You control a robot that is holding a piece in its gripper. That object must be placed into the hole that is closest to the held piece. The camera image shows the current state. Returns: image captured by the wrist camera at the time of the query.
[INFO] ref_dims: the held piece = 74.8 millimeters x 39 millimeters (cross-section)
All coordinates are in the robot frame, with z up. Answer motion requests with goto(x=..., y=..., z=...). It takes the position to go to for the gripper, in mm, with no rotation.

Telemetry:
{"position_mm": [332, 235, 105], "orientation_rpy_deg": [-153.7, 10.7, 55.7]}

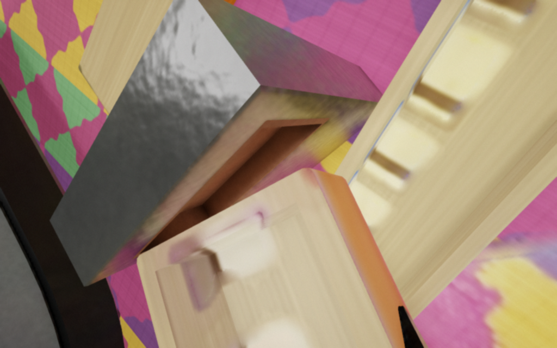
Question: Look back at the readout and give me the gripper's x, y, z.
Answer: [332, 235, 105]
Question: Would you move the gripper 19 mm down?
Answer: goto(x=332, y=235, z=86)
